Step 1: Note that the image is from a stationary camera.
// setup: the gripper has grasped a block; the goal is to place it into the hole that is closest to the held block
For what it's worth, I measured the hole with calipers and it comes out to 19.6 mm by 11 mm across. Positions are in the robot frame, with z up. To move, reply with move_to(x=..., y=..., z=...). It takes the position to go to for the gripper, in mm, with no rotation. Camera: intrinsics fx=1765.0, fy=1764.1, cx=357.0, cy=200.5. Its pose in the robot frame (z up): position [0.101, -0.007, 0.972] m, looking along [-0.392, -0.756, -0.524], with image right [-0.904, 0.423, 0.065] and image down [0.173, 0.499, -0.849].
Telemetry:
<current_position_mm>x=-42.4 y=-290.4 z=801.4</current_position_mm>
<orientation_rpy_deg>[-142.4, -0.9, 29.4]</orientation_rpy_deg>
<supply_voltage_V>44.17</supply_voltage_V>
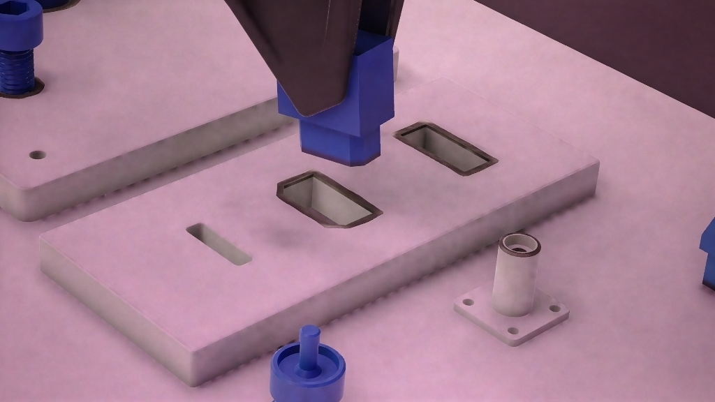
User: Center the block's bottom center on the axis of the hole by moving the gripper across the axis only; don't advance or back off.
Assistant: move_to(x=-40.6, y=-291.0, z=801.4)
